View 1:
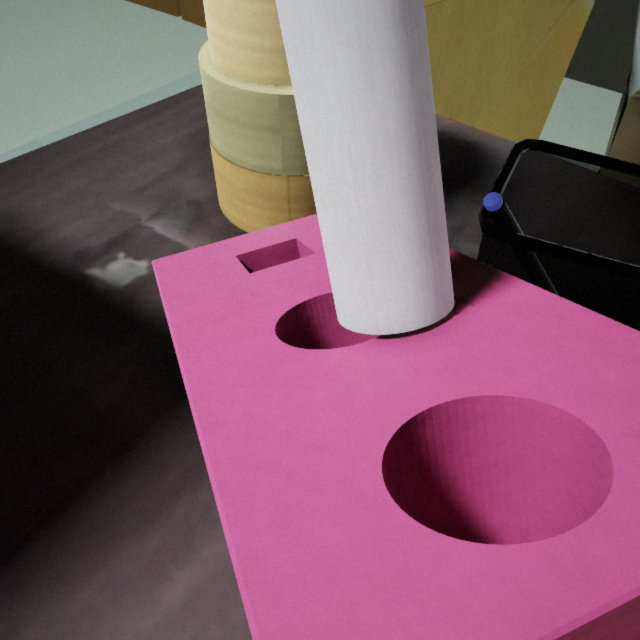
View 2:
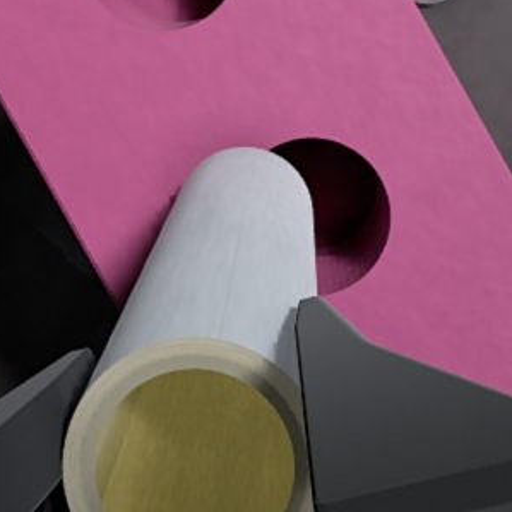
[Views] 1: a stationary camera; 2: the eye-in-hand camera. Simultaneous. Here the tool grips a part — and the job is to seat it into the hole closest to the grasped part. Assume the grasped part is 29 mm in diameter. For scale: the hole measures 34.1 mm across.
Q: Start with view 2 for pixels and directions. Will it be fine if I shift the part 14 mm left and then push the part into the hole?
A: No. That move goes the wrong way. Move the part 14 mm right. Then slide it straight in.
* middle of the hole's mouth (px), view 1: (339, 316)
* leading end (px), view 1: (394, 307)
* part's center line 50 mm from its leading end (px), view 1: (363, 95)
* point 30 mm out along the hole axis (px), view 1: (317, 202)
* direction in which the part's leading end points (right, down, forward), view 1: [0.19, 0.90, 0.40]
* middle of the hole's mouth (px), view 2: (311, 216)
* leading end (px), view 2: (244, 214)
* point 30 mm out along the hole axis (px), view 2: (313, 255)
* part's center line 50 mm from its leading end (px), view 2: (229, 290)
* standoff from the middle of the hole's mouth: 1 mm
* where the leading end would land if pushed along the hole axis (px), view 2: (244, 213)
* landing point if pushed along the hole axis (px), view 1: (395, 311)
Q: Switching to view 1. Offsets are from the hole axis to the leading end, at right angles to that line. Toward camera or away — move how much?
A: 3 mm away from the camera.
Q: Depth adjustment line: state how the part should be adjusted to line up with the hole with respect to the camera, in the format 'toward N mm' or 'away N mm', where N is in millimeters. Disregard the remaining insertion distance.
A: away 3 mm
